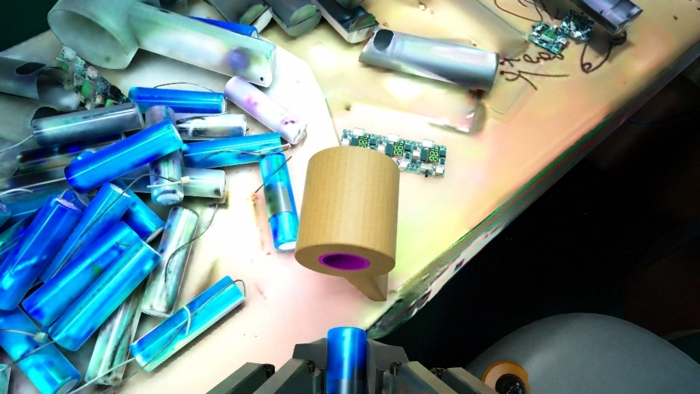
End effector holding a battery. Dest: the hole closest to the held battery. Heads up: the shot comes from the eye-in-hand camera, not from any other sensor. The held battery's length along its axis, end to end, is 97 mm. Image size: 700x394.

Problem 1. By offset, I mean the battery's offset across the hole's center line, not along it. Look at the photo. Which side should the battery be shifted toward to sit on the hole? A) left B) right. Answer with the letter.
A

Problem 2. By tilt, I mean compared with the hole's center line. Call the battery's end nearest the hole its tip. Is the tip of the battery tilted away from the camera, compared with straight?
Yes

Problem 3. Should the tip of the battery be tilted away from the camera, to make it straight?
No

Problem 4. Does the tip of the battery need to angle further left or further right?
Further right

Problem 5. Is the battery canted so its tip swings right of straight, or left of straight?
Left

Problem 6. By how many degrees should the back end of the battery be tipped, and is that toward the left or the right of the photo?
4°, toward the left.
